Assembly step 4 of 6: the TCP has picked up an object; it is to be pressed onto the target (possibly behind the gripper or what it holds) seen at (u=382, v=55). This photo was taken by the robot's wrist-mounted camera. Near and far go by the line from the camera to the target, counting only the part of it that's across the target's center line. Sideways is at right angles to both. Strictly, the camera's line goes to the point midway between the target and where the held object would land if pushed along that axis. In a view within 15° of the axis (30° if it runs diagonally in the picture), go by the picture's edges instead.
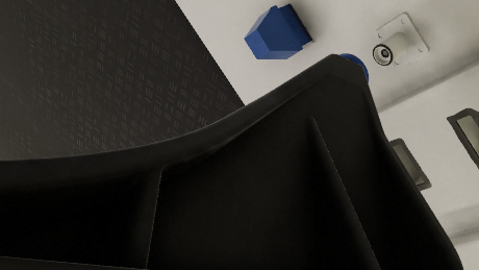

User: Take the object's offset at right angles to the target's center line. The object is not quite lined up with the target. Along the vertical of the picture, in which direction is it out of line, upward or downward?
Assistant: Upward

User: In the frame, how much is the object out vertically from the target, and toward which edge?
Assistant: 1.5 mm, toward the top edge

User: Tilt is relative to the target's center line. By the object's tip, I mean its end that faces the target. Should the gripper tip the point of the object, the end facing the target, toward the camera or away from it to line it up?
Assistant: Toward the camera
